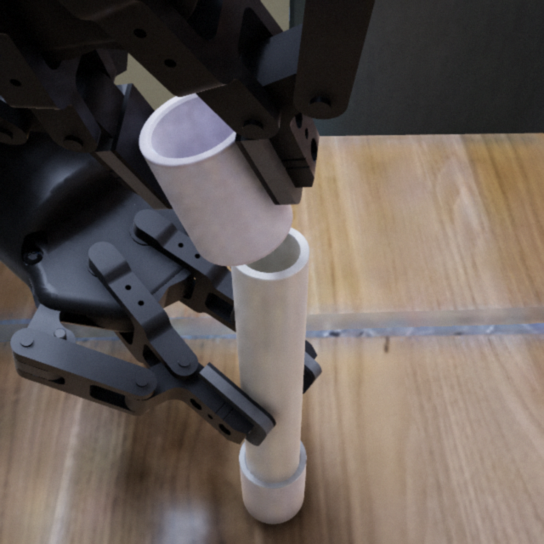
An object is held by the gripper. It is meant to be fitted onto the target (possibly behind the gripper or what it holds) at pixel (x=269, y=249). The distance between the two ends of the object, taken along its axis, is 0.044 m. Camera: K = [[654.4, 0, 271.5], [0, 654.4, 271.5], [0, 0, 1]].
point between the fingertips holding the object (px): [224, 171]
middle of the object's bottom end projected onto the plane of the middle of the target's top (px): [244, 246]
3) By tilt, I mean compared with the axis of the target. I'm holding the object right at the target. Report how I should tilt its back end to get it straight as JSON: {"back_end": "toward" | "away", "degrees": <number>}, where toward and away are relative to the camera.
{"back_end": "away", "degrees": 3}
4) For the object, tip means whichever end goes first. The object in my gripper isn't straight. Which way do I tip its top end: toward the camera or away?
Away from the camera.
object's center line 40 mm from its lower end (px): [199, 133]
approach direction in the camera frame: [0.00, 0.68, 0.73]
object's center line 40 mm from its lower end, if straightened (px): [238, 122]
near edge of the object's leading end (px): [244, 265]
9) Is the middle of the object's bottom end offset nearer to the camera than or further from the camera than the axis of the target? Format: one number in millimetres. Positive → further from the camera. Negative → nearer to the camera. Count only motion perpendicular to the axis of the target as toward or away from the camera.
2
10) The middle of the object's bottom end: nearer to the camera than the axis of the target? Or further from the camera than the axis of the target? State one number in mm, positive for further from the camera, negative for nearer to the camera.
2
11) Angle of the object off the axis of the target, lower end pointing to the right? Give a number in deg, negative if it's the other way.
16
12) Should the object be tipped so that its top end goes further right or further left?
right
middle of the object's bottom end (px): [243, 226]
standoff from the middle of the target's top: 9 mm
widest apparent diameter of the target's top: 80 px
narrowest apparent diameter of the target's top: 56 px
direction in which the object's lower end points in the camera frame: [0.28, 0.61, 0.74]
